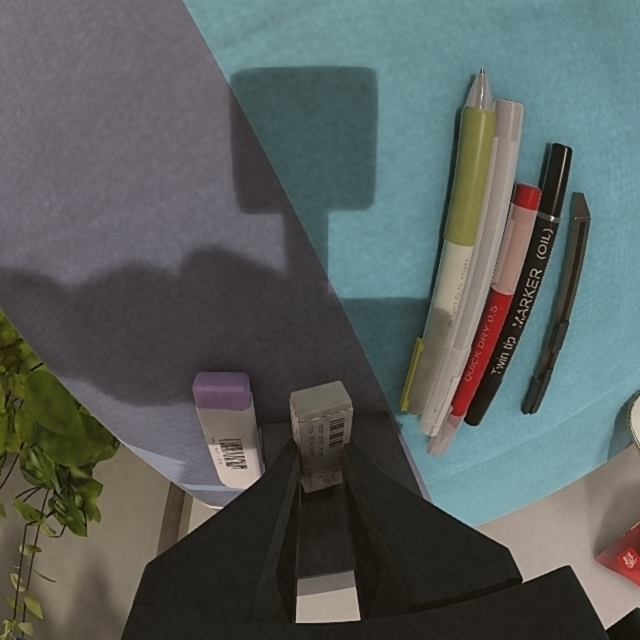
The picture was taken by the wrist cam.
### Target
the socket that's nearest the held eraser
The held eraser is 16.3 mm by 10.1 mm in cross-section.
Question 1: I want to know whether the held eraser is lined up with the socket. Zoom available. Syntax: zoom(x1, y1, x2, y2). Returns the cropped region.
zoom(250, 400, 400, 550)
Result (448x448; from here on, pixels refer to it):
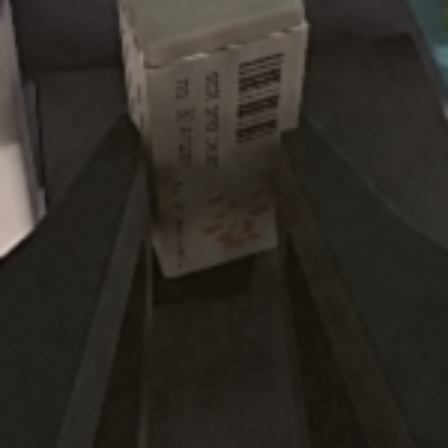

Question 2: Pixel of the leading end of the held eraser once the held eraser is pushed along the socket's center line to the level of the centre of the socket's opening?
(210,256)

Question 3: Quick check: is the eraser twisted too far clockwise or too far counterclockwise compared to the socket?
counterclockwise

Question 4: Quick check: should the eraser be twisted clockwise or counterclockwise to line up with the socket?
clockwise

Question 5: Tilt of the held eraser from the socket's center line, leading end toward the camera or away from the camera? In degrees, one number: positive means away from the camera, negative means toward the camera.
1.9

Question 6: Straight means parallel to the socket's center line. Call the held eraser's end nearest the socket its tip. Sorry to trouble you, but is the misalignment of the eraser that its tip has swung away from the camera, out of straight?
Yes

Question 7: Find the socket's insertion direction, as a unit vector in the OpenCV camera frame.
[-0.05, 0.83, 0.56]

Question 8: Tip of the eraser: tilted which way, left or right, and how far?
3.2° to the right

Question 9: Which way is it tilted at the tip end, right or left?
right

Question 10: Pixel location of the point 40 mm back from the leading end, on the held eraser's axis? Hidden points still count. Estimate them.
(211,60)

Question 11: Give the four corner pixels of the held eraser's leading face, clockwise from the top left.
(146,222), (255,191), (280,247), (167,281)

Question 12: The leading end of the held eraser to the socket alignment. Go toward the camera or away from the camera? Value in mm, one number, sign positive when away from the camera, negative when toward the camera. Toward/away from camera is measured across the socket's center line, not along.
-0.2

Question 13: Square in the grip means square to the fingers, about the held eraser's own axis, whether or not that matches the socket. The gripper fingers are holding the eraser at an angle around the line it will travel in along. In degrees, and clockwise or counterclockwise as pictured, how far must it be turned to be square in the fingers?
16.8 degrees, clockwise

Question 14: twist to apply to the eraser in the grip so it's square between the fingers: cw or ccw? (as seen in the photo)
cw

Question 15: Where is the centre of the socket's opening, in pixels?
(207,257)

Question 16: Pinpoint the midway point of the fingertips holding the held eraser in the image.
(210,149)

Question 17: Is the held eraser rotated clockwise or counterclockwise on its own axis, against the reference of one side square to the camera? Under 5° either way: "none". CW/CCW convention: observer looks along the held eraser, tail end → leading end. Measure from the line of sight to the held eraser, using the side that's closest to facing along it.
counterclockwise

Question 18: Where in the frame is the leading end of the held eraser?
(212,235)

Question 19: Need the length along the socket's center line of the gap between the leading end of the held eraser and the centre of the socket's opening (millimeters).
6.1 mm

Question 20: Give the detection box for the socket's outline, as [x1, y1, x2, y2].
[130, 207, 287, 308]
